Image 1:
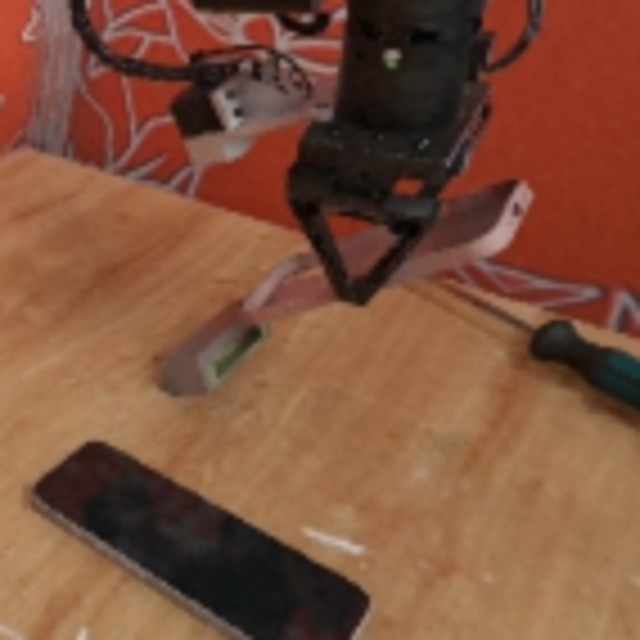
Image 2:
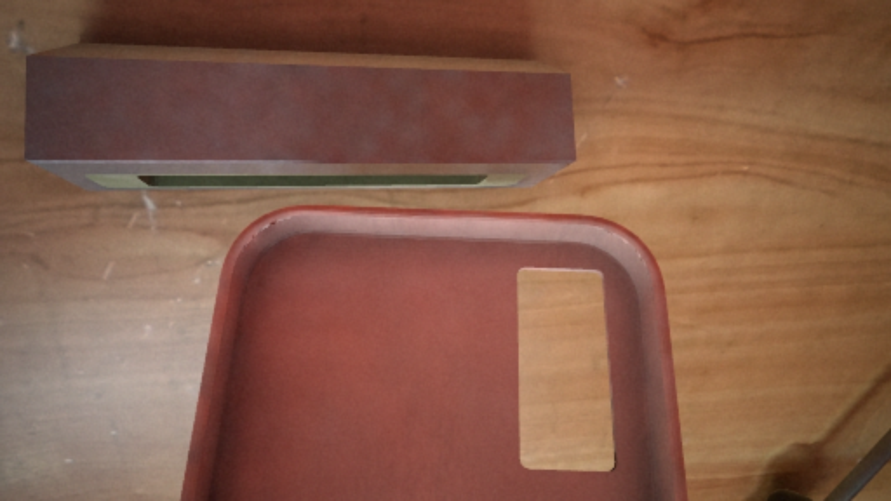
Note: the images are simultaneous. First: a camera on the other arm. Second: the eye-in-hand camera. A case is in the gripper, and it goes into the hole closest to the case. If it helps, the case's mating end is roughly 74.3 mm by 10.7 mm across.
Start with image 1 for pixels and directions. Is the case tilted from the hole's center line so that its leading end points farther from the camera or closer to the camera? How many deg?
Farther, 12°
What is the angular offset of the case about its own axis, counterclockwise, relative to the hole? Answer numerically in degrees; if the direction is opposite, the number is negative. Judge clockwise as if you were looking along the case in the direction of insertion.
10
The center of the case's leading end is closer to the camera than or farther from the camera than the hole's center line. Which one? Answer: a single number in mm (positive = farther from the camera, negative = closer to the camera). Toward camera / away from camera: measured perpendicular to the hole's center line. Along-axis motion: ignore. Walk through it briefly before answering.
Image 1: leading end at (259, 294), hole at (238, 349)
Image 2: leading end at (445, 218), hole at (322, 180)
Let g be the gap along the axis, d the offset away from image 1's camera, and s the offset downward in image 1
s ≈ -34.6 mm
In image 1 it looks 16.5 mm out along the axis: 0.91 g + 0.42 d + 0.01 s = 16.5
In image 2 it looks 21.8 mm across the axis (right is positive): 0.95 d - 0.32 s = 21.8
Solving: g = 13.3 mm, d = 11.3 mm
So: 11.3
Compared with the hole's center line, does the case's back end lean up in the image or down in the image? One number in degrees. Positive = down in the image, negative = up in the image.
-12
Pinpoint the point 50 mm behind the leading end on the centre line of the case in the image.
(331, 271)
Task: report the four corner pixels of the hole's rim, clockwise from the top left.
(212, 362), (257, 321), (262, 336), (218, 379)
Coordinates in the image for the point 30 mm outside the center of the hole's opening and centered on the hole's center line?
(287, 347)
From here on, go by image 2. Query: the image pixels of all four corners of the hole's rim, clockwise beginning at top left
(134, 175), (490, 174), (477, 184), (150, 187)
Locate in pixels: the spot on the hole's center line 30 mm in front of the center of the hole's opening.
(326, 314)
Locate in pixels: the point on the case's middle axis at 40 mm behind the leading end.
(437, 449)
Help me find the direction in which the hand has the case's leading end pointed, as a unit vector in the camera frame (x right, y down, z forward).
[0.03, -0.93, 0.36]
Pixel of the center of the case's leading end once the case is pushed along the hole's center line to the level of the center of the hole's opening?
(442, 146)
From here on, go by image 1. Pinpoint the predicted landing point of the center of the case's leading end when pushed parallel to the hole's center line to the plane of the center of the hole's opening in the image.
(238, 296)
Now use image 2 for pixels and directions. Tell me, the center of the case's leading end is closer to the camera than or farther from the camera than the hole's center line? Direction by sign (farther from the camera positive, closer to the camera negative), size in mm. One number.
-27.1
